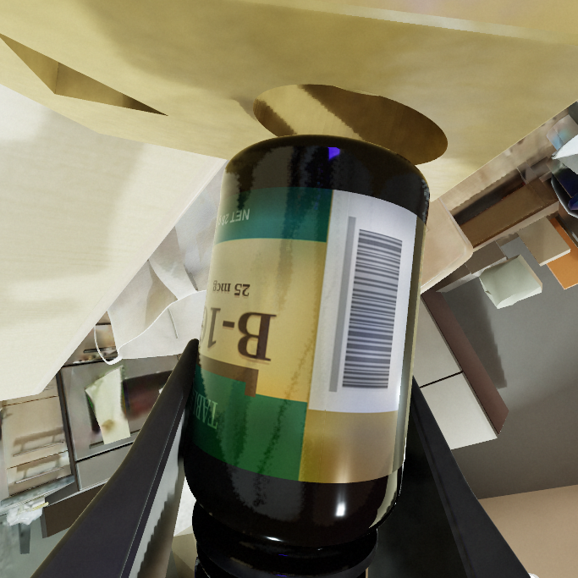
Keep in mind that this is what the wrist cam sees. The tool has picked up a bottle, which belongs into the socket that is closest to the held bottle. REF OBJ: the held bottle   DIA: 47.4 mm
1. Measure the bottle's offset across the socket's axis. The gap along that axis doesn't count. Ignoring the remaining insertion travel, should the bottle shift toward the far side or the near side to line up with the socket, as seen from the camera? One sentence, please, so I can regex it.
It should shift toward the far side.
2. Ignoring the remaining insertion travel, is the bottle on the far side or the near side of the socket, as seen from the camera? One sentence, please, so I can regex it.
It is on the near side.
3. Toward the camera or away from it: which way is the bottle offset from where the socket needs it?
Toward
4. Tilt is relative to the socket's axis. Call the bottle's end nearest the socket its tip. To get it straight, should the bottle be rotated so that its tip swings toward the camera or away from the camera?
Toward the camera
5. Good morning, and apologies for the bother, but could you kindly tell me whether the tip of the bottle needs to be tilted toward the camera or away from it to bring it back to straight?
Toward
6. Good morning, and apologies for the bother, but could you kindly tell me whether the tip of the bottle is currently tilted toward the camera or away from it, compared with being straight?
Away
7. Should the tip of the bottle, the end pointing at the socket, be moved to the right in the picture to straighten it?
Yes
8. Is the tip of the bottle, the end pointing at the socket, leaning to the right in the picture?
No
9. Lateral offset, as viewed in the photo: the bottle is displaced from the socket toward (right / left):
Left
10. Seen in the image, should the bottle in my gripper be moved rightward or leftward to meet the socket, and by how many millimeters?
Rightward, 2.4 mm
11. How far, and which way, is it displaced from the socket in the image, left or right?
2.4 mm left
